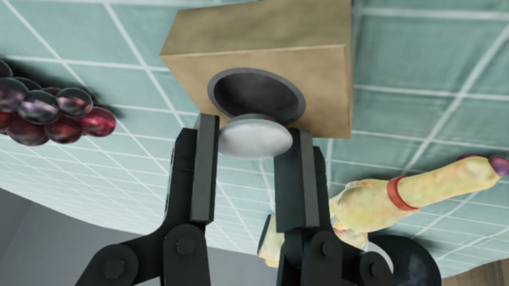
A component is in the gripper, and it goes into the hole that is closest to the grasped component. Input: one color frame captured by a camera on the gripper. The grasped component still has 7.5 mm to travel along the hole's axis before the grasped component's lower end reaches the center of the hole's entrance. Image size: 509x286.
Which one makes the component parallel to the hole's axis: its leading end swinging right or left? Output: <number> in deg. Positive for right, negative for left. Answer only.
+12

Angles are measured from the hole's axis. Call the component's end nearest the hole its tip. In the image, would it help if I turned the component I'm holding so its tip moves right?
Yes

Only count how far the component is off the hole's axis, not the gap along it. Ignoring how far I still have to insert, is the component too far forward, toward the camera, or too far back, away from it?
It's too far back.

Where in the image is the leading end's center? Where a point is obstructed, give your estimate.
[252, 126]

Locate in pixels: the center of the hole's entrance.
[255, 101]

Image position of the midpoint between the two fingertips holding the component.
[249, 145]

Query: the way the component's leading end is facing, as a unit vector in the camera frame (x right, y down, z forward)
[-0.02, -0.91, 0.42]

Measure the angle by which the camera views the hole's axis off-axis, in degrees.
56

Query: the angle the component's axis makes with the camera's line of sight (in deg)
62

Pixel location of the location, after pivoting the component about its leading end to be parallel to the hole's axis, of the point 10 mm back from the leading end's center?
[247, 149]

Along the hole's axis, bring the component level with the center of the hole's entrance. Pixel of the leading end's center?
[256, 109]
